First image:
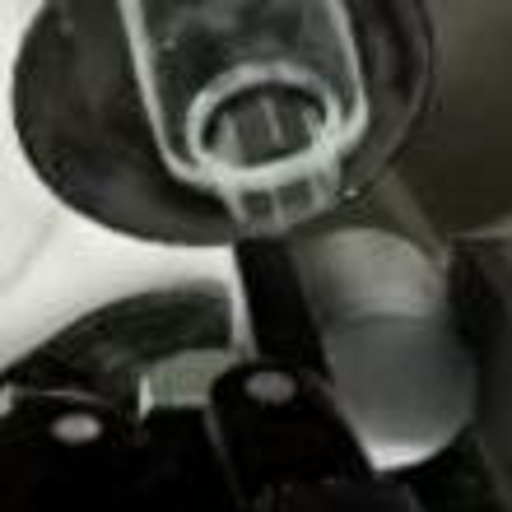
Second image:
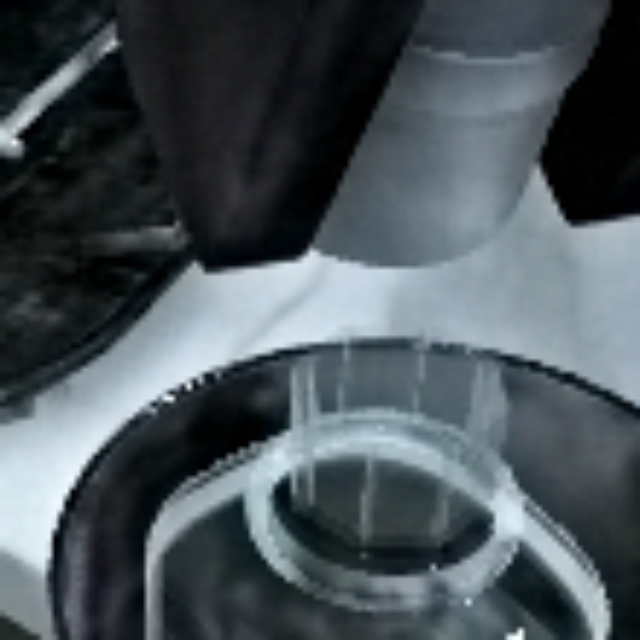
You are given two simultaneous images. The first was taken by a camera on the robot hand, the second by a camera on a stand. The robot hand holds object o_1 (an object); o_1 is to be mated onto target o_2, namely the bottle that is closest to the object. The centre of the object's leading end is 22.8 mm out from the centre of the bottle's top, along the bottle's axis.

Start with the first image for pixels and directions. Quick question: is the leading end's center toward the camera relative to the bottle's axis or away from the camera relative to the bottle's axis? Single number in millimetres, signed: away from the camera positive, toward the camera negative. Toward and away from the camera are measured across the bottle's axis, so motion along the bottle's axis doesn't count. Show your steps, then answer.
The first image: leading end at x=353, y=303, bottle at x=281, y=187
The second image: leading end at x=367, y=150, bottle at x=400, y=384
Let g be the gap along the axis, d the offset away from the first image's camera, and s the offset to the right in the first image
s ≈ 4.9 mm
In the first image it looks 17.2 mm out along the axis: 0.7 g + 0.72 d - 0.01 s = 17.2
In the second image it looks -4.7 mm across the axis (right is positive): -0.73 d - 0.68 s = -4.7
Solving: g = 22.7 mm, d = 1.9 mm
Answer: 1.9
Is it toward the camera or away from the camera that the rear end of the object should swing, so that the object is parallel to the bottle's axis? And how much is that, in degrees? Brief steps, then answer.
If it were straight, the object would be seen about 50° from end-on
It's seen about 35° from end-on
Its rear end leans 50 - 35 = 15° toward the camera, so its leading end points away from the camera
Answer: 15° away
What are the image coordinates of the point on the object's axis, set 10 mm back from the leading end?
x=368, y=349
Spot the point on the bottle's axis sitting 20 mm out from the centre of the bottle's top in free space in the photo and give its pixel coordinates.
x=310, y=288
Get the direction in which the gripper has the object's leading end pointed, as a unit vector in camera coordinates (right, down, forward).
[-0.02, -0.35, 0.94]
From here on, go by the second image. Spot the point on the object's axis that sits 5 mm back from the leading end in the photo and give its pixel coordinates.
x=385, y=97
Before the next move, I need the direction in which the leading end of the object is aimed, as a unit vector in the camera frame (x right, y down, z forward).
[-0.13, 0.51, 0.85]
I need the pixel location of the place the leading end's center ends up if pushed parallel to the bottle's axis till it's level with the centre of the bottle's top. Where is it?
x=341, y=396
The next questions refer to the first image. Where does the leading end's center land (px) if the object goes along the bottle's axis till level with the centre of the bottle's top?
x=315, y=186
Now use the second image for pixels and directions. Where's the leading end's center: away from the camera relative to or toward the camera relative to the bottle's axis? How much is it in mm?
2.2 mm toward
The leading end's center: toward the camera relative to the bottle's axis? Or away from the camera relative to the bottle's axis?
toward
